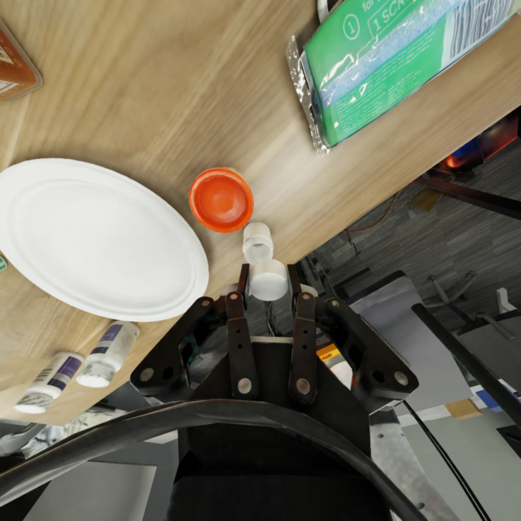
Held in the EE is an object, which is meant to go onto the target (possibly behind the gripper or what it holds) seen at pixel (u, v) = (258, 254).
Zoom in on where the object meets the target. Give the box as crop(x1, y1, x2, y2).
crop(200, 190, 300, 290)
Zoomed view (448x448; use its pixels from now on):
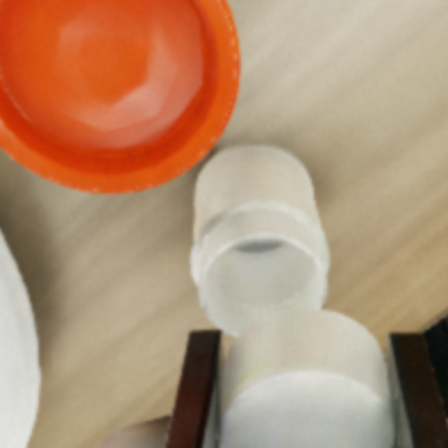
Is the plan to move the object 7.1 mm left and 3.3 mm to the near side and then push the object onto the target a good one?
Not yet. Swing the object's rear end 4° right, pivoting on its leading end. Then make that move, and guide it straight on.
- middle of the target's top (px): (262, 290)
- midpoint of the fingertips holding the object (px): (304, 366)
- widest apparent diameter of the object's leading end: 160 px
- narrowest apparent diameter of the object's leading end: 122 px
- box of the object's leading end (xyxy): [225, 307, 384, 429]
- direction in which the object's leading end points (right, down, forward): [0.01, -0.60, 0.80]
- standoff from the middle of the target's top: 26.3 mm
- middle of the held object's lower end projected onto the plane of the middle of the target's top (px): (294, 299)
